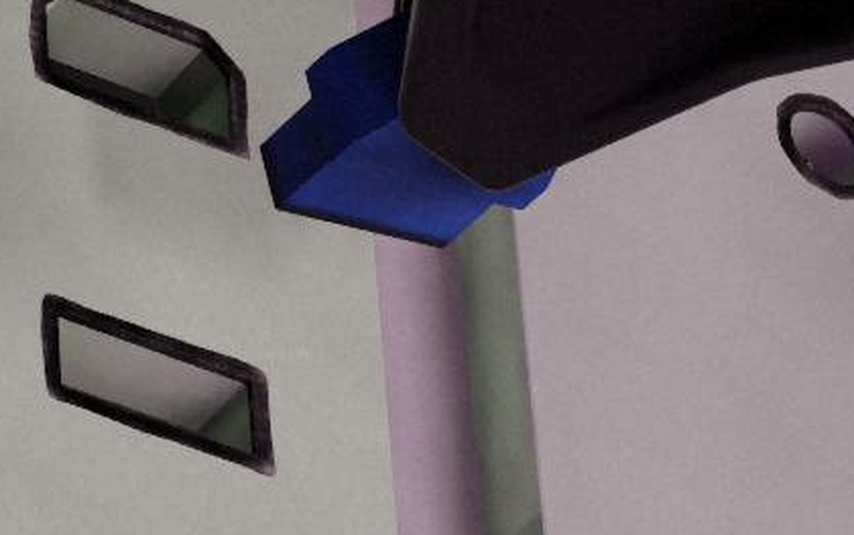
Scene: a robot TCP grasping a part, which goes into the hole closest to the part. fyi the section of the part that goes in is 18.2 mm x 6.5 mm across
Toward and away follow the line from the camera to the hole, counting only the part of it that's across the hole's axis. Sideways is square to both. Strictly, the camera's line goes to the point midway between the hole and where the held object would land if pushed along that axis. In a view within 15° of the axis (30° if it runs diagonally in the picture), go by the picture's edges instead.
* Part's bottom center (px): (351, 197)
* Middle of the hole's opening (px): (157, 383)
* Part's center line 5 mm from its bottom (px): (387, 165)
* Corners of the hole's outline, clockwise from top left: (56, 309), (252, 379), (257, 457), (60, 387)
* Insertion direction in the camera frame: [-0.52, 0.52, 0.68]
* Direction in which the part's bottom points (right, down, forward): [-0.56, 0.50, 0.66]
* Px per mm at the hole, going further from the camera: 7.5
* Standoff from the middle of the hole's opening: 30 mm
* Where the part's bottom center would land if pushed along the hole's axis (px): (163, 388)
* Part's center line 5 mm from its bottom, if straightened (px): (385, 164)
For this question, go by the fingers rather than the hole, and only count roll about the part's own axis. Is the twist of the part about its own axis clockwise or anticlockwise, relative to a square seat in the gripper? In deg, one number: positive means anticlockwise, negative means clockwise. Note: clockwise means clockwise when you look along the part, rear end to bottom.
14
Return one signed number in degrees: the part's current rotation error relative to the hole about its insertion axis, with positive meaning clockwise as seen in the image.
-11
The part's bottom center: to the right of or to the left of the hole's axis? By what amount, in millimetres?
Right, 1 mm
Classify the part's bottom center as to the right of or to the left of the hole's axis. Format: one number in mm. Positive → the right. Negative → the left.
1
